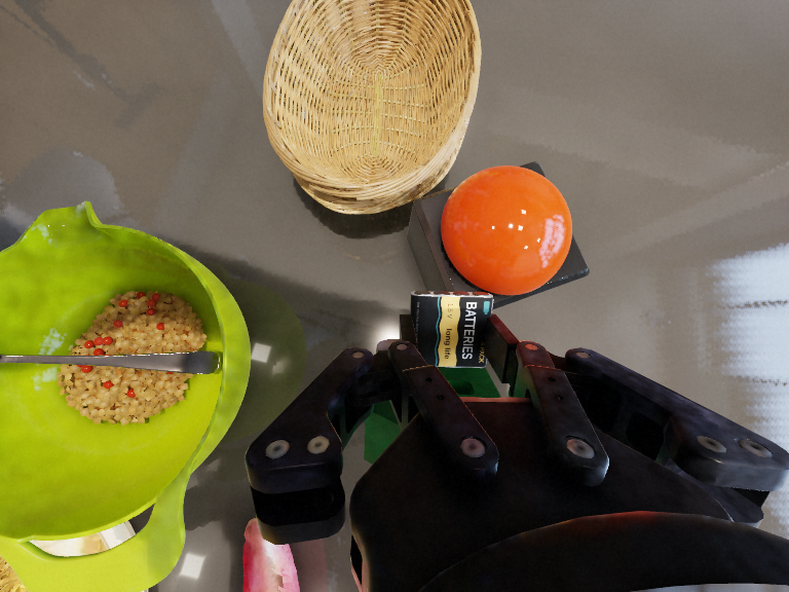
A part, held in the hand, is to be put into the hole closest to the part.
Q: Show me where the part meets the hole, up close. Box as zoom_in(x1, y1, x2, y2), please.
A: zoom_in(350, 300, 530, 480)
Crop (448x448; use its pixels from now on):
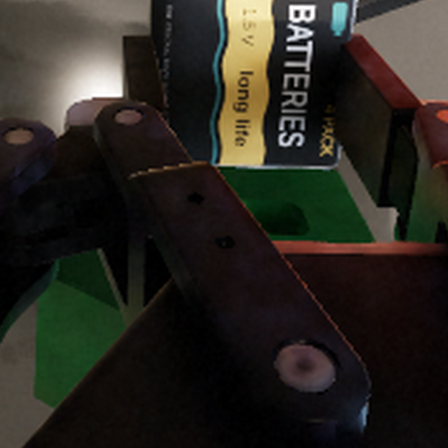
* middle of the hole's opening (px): [208, 213]
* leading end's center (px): [239, 159]
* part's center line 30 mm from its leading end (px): [248, 37]
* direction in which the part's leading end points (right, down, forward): [-0.02, 0.97, 0.23]
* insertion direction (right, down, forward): [-0.07, 0.94, 0.32]
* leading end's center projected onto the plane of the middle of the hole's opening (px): [232, 209]
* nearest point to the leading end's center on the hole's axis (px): [215, 162]

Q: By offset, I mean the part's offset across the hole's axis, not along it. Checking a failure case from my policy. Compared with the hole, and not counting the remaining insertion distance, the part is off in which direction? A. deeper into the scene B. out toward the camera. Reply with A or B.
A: A

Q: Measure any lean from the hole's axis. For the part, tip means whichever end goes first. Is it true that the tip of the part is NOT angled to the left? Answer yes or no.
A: yes

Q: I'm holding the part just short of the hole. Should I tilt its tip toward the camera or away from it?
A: Away from the camera.

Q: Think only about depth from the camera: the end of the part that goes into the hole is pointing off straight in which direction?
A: Toward the camera

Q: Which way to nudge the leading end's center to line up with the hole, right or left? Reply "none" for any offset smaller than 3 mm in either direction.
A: left

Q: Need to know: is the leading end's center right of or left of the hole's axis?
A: right
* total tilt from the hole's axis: 6°
